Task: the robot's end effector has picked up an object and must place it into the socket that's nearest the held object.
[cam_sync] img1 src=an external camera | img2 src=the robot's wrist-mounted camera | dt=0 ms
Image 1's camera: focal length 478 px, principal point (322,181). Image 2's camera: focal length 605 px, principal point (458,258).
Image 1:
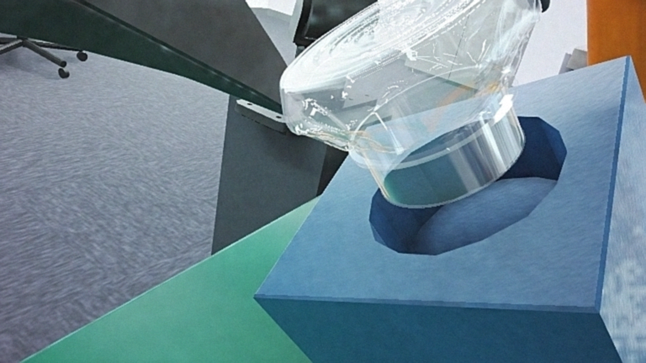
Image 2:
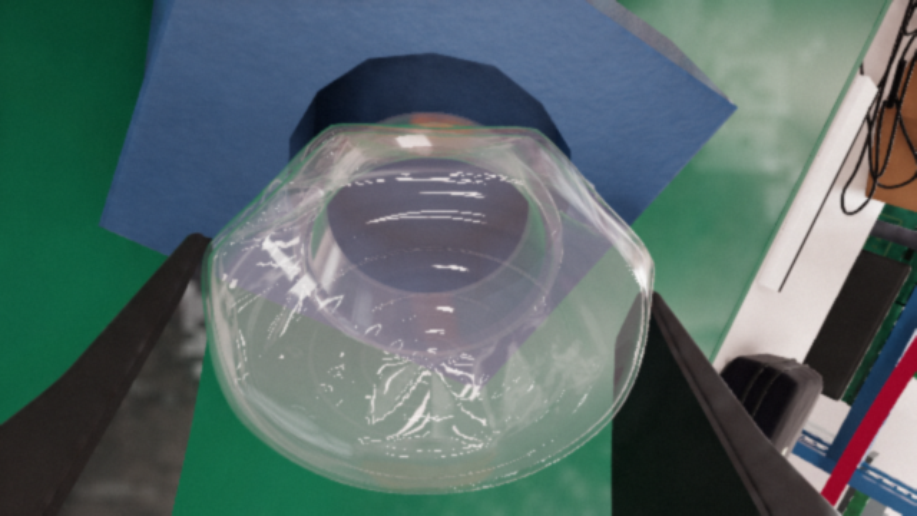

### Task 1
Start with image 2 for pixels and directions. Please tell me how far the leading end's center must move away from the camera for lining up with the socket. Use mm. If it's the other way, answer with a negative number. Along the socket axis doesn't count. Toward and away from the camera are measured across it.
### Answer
0
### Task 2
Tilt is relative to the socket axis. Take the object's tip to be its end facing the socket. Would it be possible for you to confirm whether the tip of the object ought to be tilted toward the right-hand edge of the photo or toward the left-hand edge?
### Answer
It ought to be tilted toward the right-hand edge.
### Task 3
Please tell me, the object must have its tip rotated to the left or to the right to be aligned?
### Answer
To the right.
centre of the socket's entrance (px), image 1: (457,178)
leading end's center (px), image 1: (447,159)
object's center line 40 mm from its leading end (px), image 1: (388,29)
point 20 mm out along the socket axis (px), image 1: (426,123)
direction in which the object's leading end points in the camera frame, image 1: [0.48, 0.77, 0.42]
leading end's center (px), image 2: (428,213)
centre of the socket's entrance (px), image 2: (429,196)
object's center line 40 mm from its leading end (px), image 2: (431,356)
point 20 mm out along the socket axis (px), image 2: (423,250)
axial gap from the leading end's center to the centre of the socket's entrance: 7 mm
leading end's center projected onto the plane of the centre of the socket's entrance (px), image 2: (430,195)
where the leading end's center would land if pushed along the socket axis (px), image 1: (458,177)
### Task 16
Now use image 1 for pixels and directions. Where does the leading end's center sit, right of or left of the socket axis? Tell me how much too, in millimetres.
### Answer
0 mm
